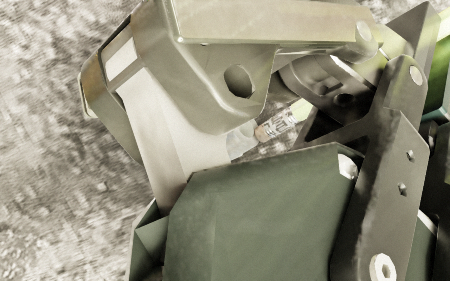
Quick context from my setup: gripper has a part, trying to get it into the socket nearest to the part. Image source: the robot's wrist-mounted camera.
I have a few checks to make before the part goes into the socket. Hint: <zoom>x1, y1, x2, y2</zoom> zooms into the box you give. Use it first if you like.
<zoom>190, 70, 320, 200</zoom>
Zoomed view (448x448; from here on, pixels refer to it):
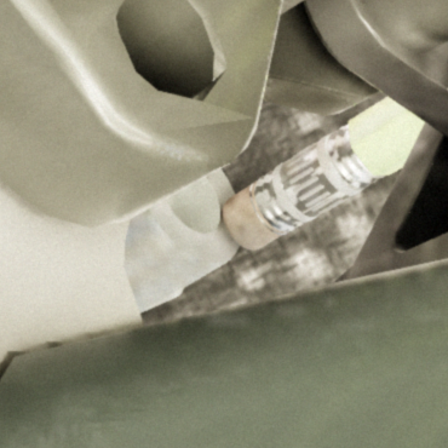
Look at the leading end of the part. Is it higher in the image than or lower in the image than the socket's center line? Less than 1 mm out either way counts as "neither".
Lower
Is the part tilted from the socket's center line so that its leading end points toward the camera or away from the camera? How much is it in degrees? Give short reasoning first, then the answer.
If it were straight, the part would be seen about 57° from end-on
It's seen about 58° from end-on
Its rear end leans 58 - 57 = 1° away from the camera, so its leading end points toward the camera
Answer: Toward, 1°
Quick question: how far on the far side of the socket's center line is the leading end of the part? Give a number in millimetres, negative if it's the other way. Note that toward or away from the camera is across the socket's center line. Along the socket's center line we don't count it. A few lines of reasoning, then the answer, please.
Leading end at [240, 225], socket at [190, 195]
Gap along the axis ≈ 0.5 mm
Pushed straight in, it lands at [237, 227]
Its miss has a component of 22.8 px away from the camera
Scale that way ≈ 4.75 px/mm
Offset = 22.8 / 4.75 = 4.8 mm
Answer: 4.8
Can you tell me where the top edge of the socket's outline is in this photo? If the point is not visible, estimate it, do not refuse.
[168, 159]
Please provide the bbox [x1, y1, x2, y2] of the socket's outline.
[160, 157, 220, 233]
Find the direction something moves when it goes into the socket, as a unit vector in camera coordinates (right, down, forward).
[-0.68, 0.43, 0.60]
